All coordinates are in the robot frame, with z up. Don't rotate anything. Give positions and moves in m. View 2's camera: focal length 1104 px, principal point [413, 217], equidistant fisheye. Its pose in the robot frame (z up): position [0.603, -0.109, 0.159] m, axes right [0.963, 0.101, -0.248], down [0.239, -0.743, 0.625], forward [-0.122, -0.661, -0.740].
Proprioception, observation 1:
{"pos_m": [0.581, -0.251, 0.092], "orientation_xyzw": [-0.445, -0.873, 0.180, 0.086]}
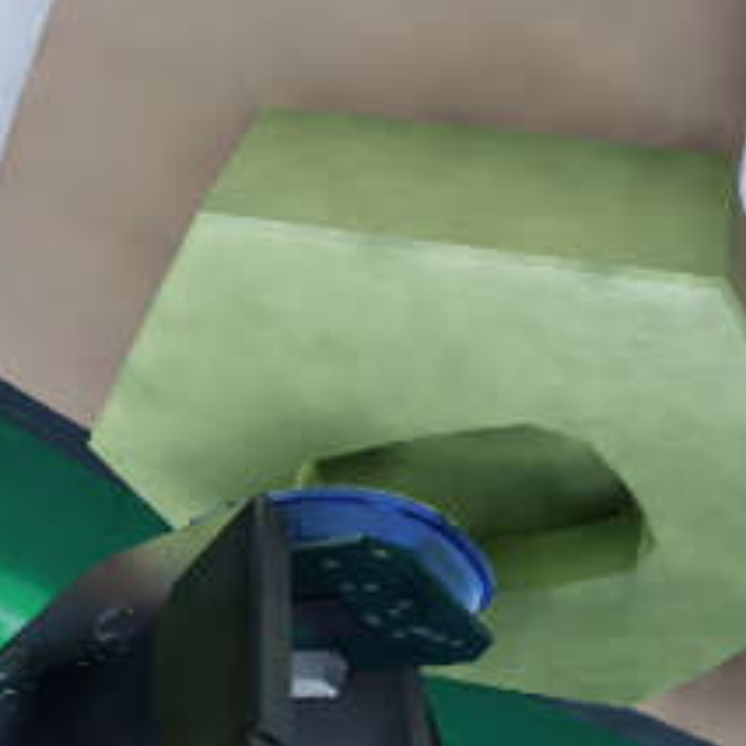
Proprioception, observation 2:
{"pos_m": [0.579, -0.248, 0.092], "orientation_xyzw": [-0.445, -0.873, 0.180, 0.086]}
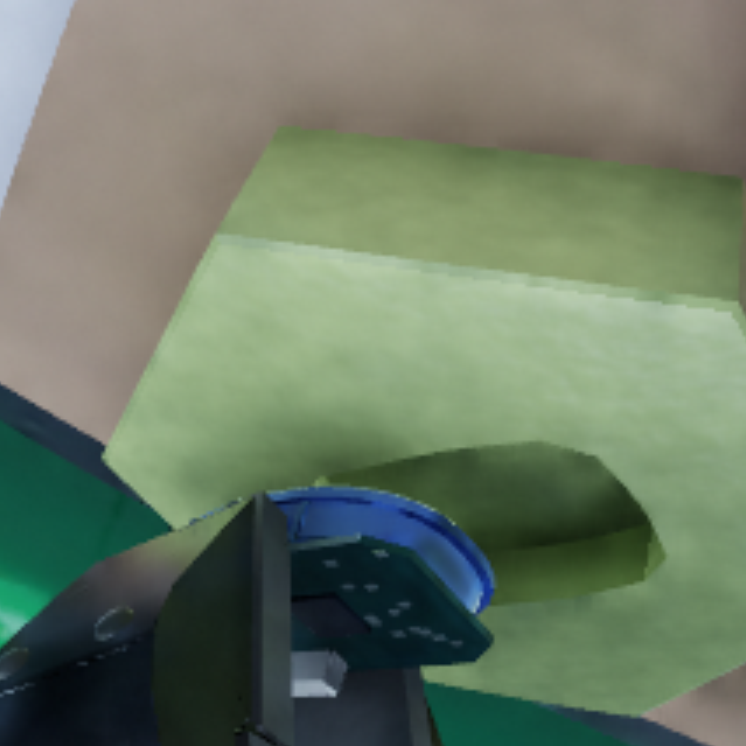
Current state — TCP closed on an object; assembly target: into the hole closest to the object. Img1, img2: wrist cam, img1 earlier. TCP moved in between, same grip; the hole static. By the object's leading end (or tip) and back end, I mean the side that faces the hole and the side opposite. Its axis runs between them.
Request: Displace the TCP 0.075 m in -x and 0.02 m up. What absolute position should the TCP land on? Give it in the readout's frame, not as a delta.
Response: [0.504, -0.248, 0.112]

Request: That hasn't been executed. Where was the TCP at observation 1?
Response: [0.581, -0.251, 0.092]
